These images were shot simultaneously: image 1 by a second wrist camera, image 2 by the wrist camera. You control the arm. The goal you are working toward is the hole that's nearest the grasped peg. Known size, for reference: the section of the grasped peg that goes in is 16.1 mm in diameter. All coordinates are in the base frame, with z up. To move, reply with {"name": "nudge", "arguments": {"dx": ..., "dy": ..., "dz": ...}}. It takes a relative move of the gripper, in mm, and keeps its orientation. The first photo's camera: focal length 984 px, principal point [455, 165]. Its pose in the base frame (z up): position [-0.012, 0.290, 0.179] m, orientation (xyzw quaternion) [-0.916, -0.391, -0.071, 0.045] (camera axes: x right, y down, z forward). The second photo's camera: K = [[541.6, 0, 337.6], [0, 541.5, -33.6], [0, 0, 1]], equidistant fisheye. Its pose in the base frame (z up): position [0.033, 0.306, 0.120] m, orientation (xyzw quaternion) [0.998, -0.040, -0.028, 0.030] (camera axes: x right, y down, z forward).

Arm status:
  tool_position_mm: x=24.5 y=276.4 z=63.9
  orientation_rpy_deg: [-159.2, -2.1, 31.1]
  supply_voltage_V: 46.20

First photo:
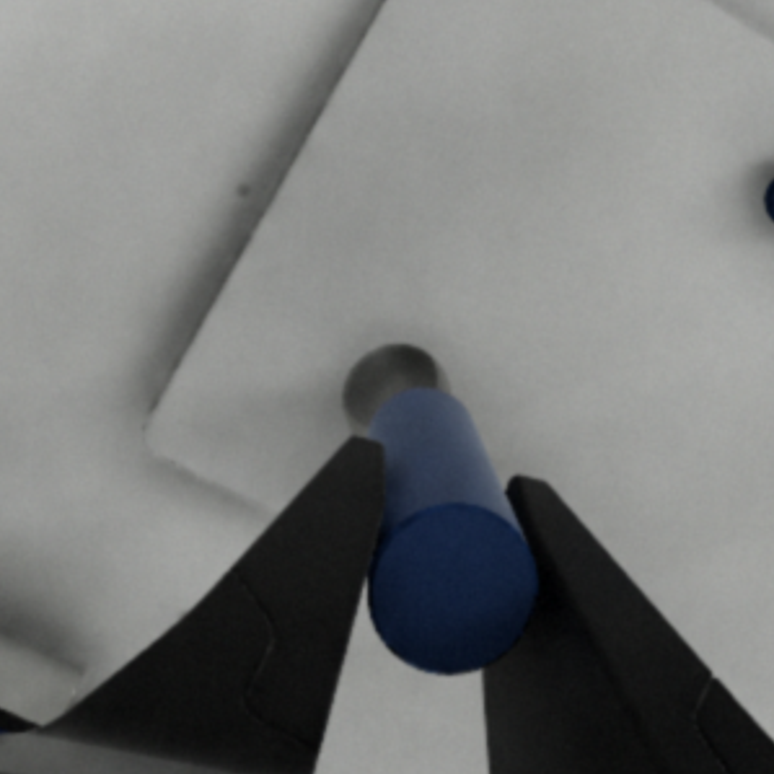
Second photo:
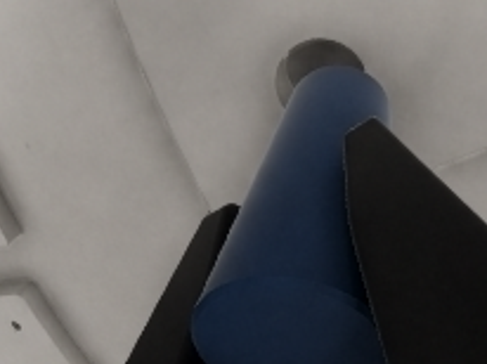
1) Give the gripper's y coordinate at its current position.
276.4

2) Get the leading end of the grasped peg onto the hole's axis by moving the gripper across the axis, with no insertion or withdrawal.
{"name": "nudge", "arguments": {"dx": -4.0, "dy": 0.9, "dz": 0.0}}
